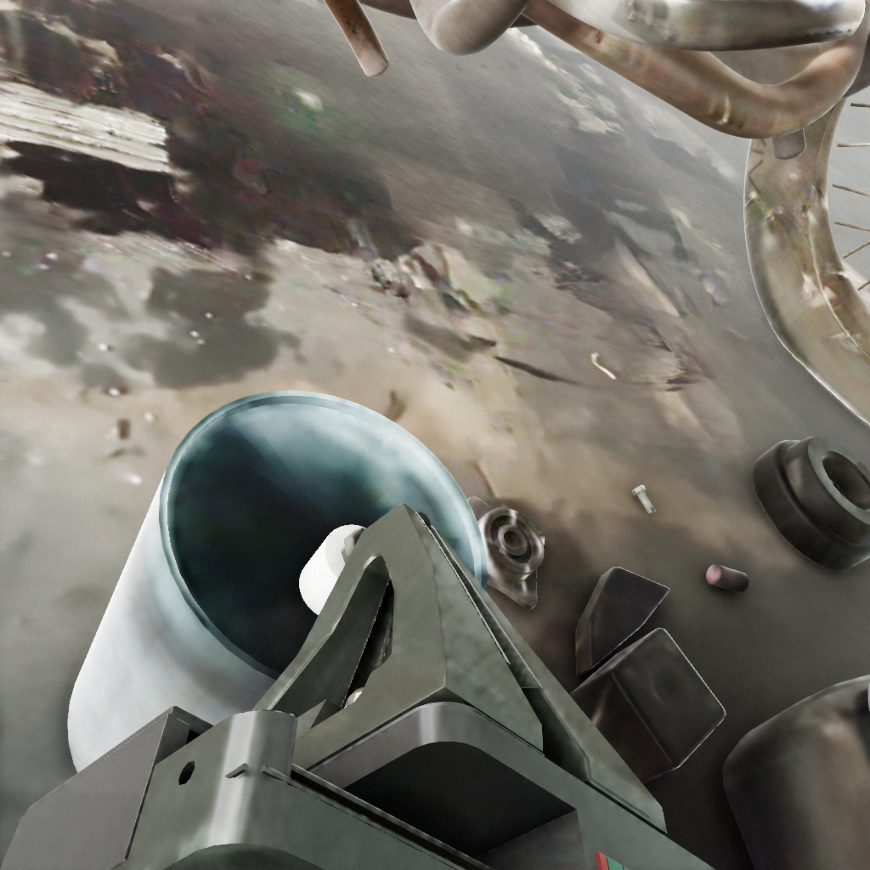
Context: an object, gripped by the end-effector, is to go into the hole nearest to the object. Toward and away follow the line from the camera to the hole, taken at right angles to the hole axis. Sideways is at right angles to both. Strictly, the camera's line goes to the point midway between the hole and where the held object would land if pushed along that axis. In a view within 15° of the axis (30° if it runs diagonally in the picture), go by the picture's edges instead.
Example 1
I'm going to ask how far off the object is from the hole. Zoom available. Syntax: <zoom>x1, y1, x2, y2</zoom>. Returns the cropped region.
<zoom>300, 500, 400, 600</zoom>
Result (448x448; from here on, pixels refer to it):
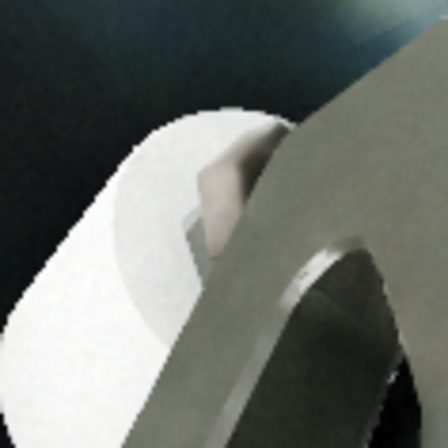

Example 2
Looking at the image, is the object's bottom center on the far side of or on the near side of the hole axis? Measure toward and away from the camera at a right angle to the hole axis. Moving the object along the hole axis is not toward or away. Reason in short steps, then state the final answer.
Bottom at (252, 216), hole at (264, 253)
Gap along the axis ≈ 3.2 mm
Pushed straight in, it lands at (229, 243)
Its miss has a component of 15.5 px to the near side
Scale that way ≈ 14.42 px/mm
Offset = 15.5 / 14.42 = 1.1 mm
Answer: near side

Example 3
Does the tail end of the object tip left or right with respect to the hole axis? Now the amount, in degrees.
19 deg right

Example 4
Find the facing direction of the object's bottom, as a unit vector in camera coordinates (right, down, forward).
[-0.69, 0.34, 0.64]

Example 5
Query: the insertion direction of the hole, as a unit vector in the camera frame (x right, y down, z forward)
[-0.47, 0.58, 0.67]
